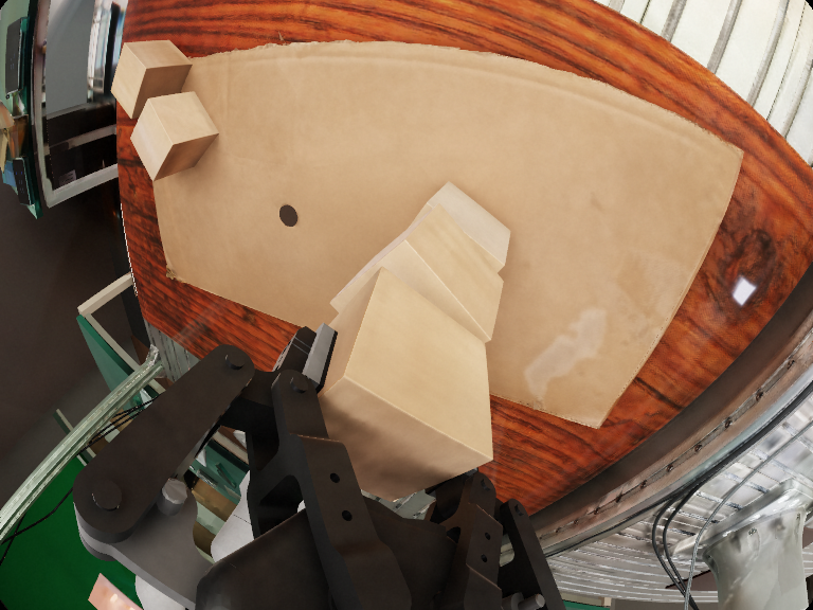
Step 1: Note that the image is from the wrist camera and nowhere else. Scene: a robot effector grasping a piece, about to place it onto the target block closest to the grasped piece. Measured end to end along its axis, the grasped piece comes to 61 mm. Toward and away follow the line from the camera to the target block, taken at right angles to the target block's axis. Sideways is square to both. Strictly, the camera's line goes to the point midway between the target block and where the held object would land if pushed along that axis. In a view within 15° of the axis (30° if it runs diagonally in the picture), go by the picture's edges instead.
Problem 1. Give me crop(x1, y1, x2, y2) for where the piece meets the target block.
crop(170, 120, 580, 530)
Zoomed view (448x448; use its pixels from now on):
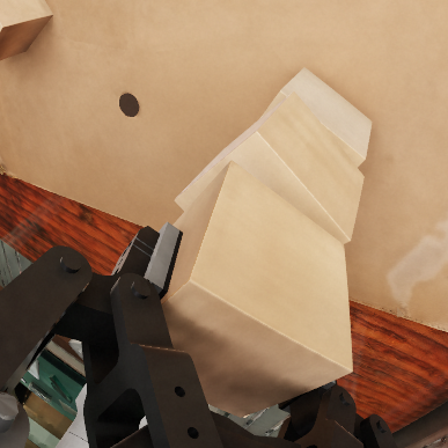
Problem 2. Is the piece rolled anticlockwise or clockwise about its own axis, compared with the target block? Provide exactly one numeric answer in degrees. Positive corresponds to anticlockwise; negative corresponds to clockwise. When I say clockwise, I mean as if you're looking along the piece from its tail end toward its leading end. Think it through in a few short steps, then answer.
Across its leading end, its midline runs from [189, 205] to [297, 278]
Matched to the target block, that would run from [194, 200] to [292, 282]
So it's rolled about 6° anticlockwise
Answer: +6
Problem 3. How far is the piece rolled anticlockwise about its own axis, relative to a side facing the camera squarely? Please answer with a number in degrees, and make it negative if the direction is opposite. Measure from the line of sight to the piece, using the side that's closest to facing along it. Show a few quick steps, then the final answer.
Across its leading end, its midline runs from [189, 205] to [297, 278]
Square to the camera, that would run from [179, 230] to [314, 258]
So it's rolled about 29° clockwise
Answer: -29
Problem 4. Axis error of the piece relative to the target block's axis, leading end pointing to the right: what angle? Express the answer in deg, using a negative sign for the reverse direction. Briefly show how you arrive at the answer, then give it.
Leading end at [246, 244]
50 mm back along its center line: [226, 341]
If it were straight, that would be at [194, 332]
The difference has a component of 32.0 px to the right
At about 2.98 px/mm, that's 32.0 / 2.98 = 10.7 mm
Its tail end leans asin(10.7 / 50) = 12° that way, so its leading end points to the left
Answer: -12
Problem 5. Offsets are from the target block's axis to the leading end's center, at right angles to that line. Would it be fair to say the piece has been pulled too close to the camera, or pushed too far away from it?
pushed
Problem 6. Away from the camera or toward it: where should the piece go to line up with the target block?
Toward it
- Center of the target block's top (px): [256, 220]
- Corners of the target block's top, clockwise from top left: [172, 200], [256, 129], [352, 241], [256, 287]
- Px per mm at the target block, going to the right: 2.3
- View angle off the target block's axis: 40 deg
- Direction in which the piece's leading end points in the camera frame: [0.11, -0.57, 0.81]
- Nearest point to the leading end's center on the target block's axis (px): [248, 234]
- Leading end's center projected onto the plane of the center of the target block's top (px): [255, 230]
